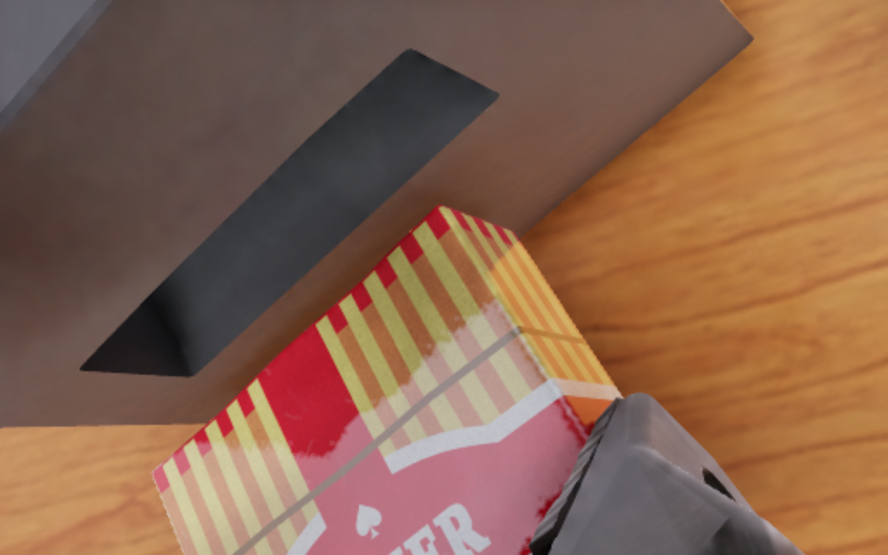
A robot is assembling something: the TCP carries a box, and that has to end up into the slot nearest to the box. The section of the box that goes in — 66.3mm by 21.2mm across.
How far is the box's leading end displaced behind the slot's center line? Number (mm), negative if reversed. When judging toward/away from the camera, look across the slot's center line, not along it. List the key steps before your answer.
Leading end at (325, 352), slot at (282, 235)
Gap along the axis ≈ 11.8 mm
Pushed straight in, it lands at (293, 291)
Its miss has a component of 54.5 px away from the viewer
Scale that way ≈ 3.08 px/mm
Offset = 54.5 / 3.08 = 17.7 mm
Answer: +17.7

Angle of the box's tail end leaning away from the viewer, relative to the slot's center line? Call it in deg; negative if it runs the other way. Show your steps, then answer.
If it were straight, the box would be seen about 67° from end-on
It's seen about 64° from end-on
Its tail end leans 67 - 64 = 3° toward the viewer, so its leading end points away from the viewer
Answer: -3

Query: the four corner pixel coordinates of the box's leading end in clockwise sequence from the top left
(144, 473), (437, 199), (512, 227), (237, 472)

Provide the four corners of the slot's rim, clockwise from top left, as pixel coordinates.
(70, 372), (404, 43), (501, 95), (193, 376)

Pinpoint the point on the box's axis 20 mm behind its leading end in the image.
(382, 462)

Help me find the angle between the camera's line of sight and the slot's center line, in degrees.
61

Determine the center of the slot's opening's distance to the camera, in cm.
15.4 cm

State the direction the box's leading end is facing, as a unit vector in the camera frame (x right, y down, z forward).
[-0.47, -0.77, 0.44]

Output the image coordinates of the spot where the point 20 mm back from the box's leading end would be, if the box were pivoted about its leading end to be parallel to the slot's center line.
(384, 463)
